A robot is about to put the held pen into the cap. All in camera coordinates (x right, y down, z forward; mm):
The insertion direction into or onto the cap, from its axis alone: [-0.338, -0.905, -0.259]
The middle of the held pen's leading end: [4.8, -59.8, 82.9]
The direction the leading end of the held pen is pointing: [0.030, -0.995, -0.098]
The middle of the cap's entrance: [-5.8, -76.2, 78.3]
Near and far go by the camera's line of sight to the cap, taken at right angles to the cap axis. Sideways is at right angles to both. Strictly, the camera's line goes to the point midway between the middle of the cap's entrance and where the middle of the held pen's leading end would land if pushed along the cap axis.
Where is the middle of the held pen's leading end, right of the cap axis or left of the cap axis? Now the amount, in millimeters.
Right, 4.3 mm
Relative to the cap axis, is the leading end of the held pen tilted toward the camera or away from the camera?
Away
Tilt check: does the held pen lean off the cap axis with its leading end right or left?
Right
